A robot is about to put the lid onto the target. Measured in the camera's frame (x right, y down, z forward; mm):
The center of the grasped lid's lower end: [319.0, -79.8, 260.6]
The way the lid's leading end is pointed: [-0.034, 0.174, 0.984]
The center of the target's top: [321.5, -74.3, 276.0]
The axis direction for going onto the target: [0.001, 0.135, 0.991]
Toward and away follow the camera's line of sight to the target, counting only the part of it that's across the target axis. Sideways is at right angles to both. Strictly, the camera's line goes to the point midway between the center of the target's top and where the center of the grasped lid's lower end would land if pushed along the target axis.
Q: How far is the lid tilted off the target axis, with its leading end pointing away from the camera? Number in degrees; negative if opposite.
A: -2.6
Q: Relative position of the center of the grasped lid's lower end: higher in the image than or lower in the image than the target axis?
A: Higher
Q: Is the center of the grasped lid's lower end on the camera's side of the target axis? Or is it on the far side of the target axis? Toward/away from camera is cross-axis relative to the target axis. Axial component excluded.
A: Camera's side
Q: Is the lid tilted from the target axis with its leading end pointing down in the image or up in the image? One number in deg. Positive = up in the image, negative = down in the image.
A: -1.5
